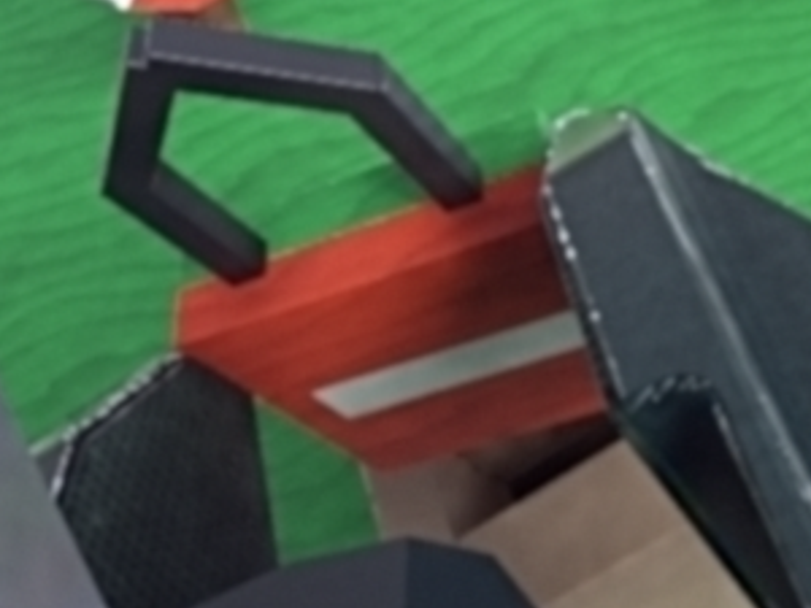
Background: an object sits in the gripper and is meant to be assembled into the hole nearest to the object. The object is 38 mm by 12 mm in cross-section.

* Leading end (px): (527, 380)
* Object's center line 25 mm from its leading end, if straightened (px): (408, 306)
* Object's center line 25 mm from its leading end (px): (422, 287)
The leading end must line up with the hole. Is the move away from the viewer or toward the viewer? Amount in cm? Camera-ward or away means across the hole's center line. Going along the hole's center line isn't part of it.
0.08 cm away
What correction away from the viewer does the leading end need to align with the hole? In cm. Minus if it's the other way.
0.08
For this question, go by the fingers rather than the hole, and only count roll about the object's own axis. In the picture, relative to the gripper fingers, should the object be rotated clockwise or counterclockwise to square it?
It should be rotated counterclockwise.
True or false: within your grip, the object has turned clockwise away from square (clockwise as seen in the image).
True
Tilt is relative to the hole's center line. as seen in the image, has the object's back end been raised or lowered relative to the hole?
it's been raised.
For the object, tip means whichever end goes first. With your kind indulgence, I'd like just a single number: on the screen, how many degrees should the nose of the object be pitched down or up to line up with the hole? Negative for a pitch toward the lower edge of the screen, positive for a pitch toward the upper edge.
+5°
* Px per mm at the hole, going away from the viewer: 7.2
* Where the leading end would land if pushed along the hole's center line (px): (576, 410)
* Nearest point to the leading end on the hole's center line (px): (521, 379)
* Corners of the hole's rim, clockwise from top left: (422, 442), (684, 278), (733, 372), (454, 542)
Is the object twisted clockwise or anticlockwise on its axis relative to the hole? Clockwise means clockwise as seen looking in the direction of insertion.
Clockwise
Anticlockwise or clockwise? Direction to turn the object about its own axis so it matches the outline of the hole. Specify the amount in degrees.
14° anticlockwise
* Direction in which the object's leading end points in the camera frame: [0.40, 0.55, 0.73]
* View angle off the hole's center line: 30°
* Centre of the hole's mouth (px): (570, 409)
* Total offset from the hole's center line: 0.08 cm
